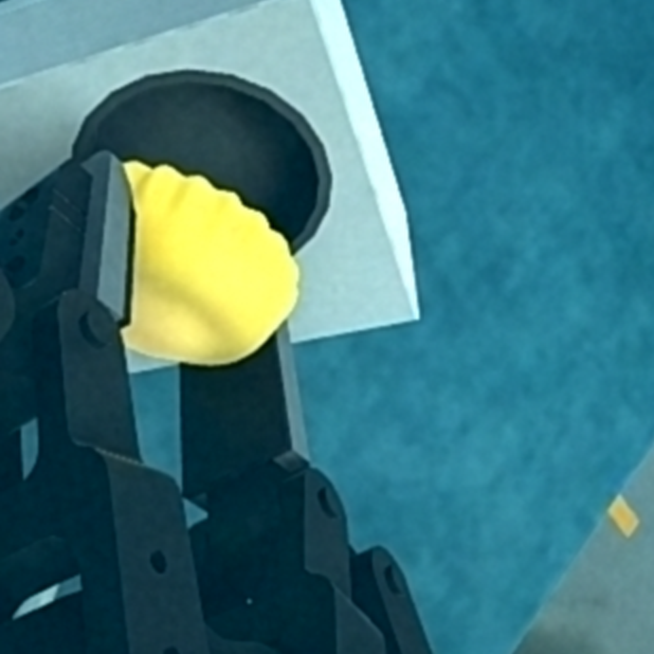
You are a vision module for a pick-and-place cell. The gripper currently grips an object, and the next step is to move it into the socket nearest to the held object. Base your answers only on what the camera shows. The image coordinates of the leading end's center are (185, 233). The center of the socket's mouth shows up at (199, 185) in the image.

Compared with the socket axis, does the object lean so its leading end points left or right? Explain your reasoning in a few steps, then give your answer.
Leading end at (185, 233)
20 mm back along its center line: (143, 324)
If it were straight, that would be at (171, 310)
The difference has a component of 25.3 px left
At about 5.79 px/mm, that's 25.3 / 5.79 = 4.4 mm
Its back end leans asin(4.4 / 20) = 13° that way, so its leading end points right
Final answer: right
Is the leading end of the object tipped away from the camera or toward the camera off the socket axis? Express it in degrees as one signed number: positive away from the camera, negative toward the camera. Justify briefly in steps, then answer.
If it were straight, the object would be seen about 41° from end-on
It's seen about 62° from end-on
Its back end leans 62 - 41 = 21° away from the camera, so its leading end points toward the camera
Final answer: -21
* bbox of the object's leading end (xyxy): [77, 157, 298, 298]
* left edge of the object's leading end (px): (77, 191)
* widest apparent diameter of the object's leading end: 236 px
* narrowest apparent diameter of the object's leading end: 111 px
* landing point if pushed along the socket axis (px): (194, 185)
